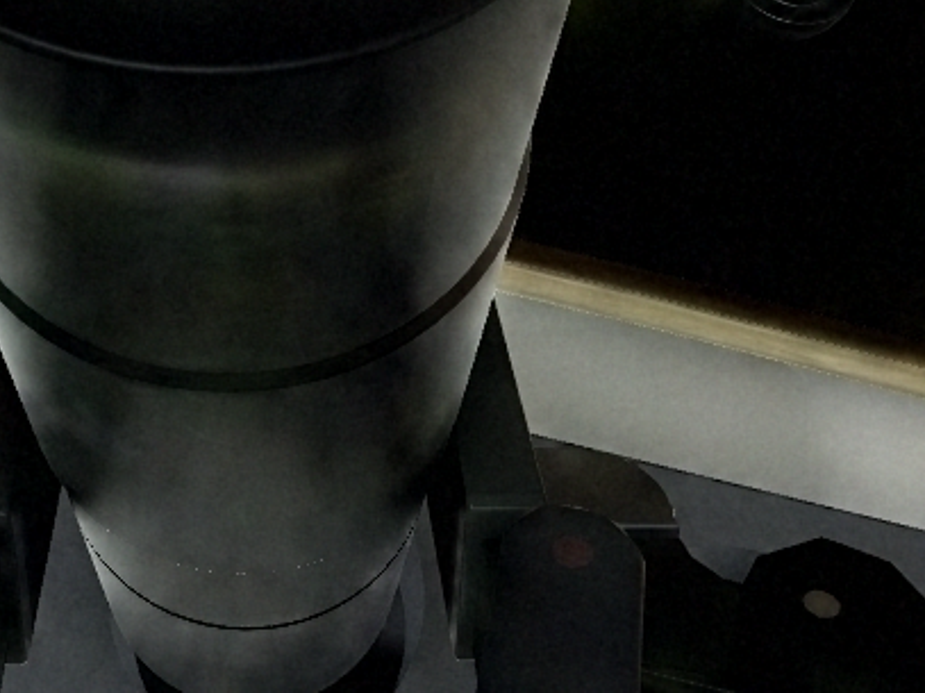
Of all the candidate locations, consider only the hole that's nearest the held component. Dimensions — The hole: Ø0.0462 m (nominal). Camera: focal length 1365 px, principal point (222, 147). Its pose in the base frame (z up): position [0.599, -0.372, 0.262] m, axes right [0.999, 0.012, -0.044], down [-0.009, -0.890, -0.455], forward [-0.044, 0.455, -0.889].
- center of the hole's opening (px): (265, 587)
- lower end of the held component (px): (250, 553)
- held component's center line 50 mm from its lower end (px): (245, 428)
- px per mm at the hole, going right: 6.8
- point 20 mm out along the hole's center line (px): (262, 561)
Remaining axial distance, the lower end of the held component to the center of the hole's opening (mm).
Hard to tell when looking along the axis: about 0 to 9 mm. A look from the side would settle it.
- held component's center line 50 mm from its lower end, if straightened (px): (238, 469)
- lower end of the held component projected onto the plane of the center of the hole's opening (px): (250, 557)
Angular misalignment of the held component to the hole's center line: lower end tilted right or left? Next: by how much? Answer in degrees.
left, 1 deg
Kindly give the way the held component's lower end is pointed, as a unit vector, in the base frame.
[-0.02, -0.10, -1.00]
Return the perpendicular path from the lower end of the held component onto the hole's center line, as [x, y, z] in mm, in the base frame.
[2.1, -4.2, 0.0]
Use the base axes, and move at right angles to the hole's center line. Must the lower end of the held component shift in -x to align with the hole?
no
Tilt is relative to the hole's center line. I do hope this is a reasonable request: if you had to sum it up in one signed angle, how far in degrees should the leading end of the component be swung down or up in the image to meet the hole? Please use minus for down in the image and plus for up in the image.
+5°
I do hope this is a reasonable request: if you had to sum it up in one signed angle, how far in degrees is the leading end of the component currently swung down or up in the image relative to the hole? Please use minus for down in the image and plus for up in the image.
-5°
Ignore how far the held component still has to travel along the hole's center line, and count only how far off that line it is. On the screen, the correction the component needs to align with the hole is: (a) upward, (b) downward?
(b) downward
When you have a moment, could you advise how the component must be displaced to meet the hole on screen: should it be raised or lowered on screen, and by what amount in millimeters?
Lowered, 4.2 mm
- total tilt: 6 deg
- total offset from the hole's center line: 4.7 mm
